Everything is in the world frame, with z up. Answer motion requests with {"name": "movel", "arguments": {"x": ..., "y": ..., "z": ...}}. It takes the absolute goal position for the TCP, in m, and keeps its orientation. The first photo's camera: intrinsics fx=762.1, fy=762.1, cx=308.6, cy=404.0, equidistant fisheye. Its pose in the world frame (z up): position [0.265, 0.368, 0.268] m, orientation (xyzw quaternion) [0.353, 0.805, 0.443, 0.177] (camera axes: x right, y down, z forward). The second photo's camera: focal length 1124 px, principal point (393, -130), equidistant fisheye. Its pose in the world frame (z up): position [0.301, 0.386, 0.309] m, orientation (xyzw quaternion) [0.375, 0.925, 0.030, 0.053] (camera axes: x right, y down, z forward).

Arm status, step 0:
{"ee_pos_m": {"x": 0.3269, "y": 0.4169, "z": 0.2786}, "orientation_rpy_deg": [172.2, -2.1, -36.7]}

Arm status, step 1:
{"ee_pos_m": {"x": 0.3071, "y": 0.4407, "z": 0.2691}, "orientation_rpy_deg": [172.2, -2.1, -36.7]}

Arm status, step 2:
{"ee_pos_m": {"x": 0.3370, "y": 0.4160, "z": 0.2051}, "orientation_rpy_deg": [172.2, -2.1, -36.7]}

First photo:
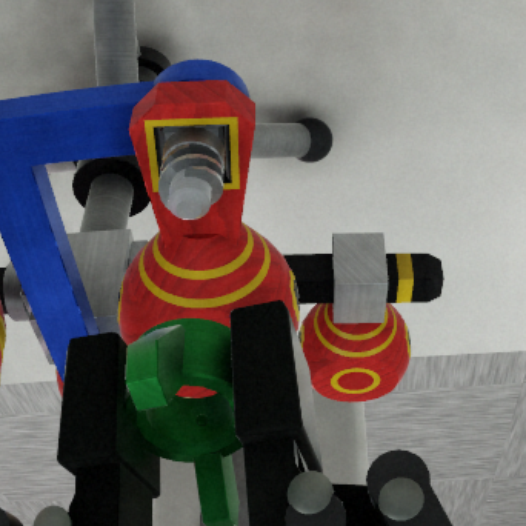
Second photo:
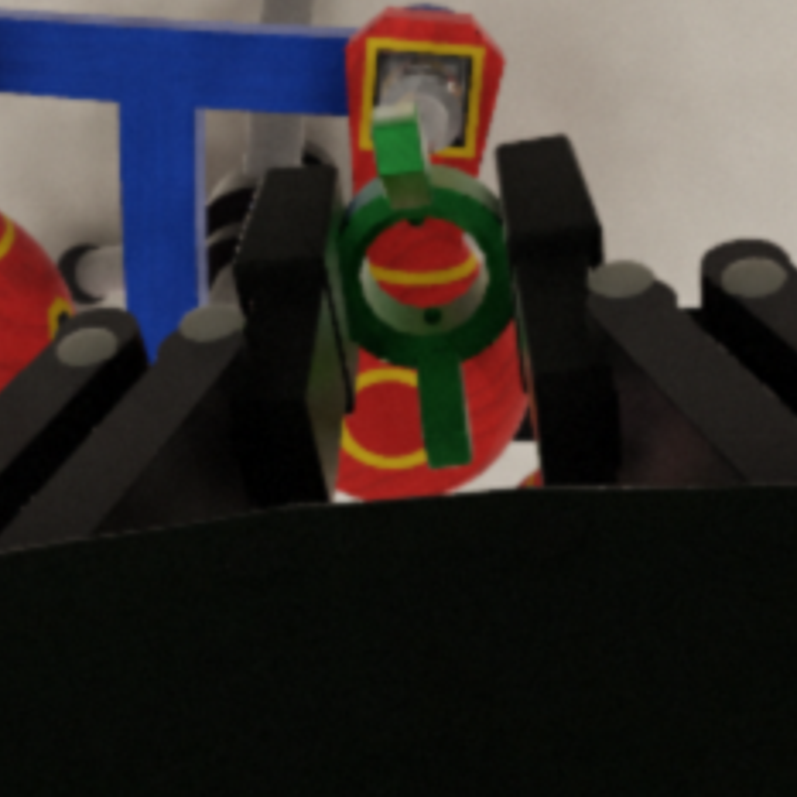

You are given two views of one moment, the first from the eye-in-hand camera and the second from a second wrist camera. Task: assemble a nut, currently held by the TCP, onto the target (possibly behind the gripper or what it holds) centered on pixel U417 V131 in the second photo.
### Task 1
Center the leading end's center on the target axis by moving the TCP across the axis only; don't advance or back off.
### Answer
{"name": "movel", "arguments": {"x": 0.3367, "y": 0.4124, "z": 0.2051}}
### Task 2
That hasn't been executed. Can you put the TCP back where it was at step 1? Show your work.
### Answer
Now at {"x": 0.3370, "y": 0.4160, "z": 0.2051}
Move by {"x": -0.0299, "y": 0.0247, "z": 0.0640}
x: 0.3370 - 0.0299 = 0.3071
y: 0.4160 + 0.0247 = 0.4407
z: 0.2051 + 0.0640 = 0.2691
So: {"name": "movel", "arguments": {"x": 0.3071, "y": 0.4407, "z": 0.2691}}
